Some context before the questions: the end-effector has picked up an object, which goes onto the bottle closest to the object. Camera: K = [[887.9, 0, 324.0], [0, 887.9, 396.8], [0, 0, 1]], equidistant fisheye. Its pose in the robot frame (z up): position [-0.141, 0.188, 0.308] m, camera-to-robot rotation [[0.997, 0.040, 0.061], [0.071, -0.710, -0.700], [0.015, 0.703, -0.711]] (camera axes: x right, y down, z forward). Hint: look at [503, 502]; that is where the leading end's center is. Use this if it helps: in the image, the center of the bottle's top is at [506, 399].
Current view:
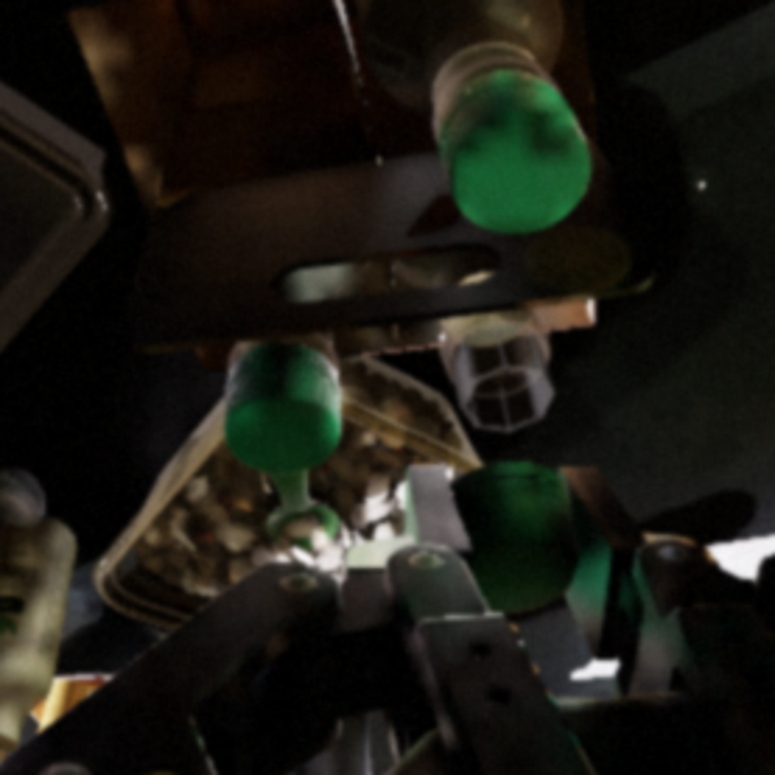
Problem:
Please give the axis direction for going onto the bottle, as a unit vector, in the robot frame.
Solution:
[0.00, 0.00, -1.00]
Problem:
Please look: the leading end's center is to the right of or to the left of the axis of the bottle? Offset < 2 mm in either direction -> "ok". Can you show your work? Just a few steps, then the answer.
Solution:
Leading end at [503, 502], bottle at [506, 399]
Gap along the axis ≈ 28.3 mm
Pushed straight on, it lands at [483, 399]
Its miss has a component of 22.8 px to the left
Scale that way ≈ 4.64 px/mm
Offset = 22.8 / 4.64 = 4.9 mm
Answer: left
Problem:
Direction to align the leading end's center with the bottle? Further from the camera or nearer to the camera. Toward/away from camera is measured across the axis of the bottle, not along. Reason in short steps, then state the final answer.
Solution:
Leading end at [503, 502], bottle at [506, 399]
Gap along the axis ≈ 28.3 mm
Pushed straight on, it lands at [483, 399]
Its miss has a component of 5.6 px nearer to the camera
Scale that way ≈ 3.24 px/mm
Offset = 5.6 / 3.24 = 1.7 mm
Answer: further
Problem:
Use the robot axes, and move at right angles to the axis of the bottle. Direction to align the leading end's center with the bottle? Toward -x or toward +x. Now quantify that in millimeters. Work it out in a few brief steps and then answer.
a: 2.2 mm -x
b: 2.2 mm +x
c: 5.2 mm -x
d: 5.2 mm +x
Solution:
Move to the right ≈ 4.9 mm, along [0.94, 0.35, 0.00]
Move further from the camera ≈ 1.7 mm, along [0.35, -0.94, 0.00]
x: 4.9 × 0.94 + 1.7 × 0.35 = 5.2 mm
Answer: d
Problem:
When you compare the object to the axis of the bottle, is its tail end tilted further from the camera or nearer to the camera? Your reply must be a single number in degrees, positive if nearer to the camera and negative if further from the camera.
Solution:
0
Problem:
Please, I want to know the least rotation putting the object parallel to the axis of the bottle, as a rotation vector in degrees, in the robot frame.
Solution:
[-1, 1, 0]
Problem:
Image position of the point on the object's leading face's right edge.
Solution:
[567, 491]
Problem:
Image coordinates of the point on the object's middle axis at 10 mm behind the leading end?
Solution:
[509, 545]
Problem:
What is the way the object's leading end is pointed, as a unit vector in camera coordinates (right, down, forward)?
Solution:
[0.01, -0.71, 0.70]
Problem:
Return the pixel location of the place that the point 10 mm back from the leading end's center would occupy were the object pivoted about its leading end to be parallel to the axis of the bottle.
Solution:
[511, 544]
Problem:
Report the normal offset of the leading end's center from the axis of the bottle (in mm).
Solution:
5.2
